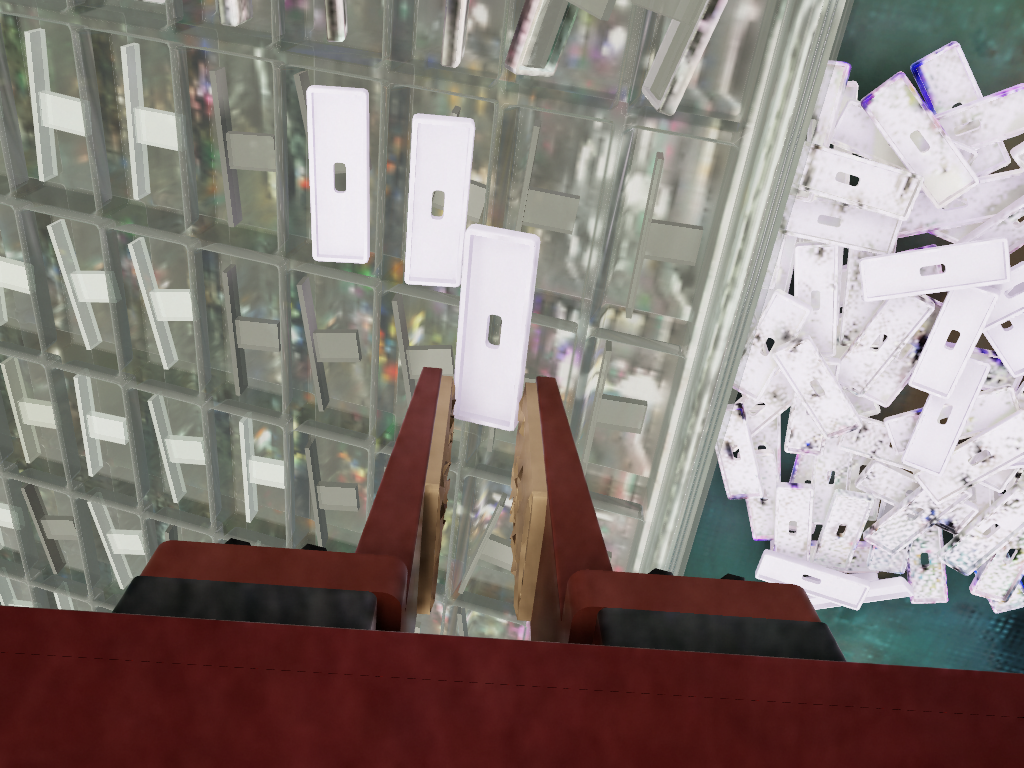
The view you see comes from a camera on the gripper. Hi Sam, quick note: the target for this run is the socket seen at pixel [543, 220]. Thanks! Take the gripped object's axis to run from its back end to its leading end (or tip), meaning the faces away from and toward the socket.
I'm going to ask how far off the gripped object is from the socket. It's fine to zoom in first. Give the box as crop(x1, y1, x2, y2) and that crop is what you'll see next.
crop(310, 70, 760, 520)
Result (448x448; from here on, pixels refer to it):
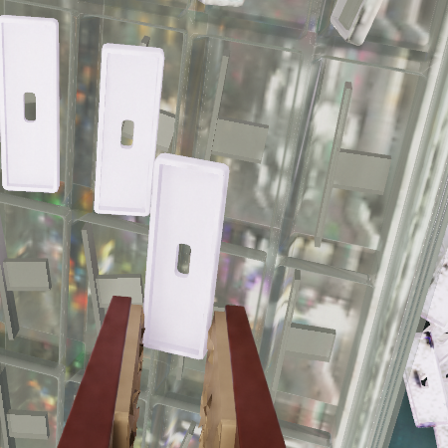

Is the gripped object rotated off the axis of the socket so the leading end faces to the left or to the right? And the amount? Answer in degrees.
0 degrees

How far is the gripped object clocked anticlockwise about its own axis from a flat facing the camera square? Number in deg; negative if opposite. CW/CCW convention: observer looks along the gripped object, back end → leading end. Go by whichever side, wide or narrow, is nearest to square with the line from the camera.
27

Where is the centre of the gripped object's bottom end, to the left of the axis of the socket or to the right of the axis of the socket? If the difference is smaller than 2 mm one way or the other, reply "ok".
ok

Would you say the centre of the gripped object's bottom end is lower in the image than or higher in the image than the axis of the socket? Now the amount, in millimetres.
10 mm lower

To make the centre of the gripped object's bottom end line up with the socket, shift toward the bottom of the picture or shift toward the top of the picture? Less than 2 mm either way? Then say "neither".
Up

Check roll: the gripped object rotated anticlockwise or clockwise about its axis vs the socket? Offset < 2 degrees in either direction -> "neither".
neither

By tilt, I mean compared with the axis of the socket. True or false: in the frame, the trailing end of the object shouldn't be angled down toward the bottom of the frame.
False
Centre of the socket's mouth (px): (232,149)
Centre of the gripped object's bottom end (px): (185,257)
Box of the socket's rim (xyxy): [171, 34, 303, 253]
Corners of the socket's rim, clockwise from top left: (192,34), (303,54), (268,253), (171,231)
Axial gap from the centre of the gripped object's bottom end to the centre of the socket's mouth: 31 mm
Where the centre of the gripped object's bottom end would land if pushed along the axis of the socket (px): (226,194)
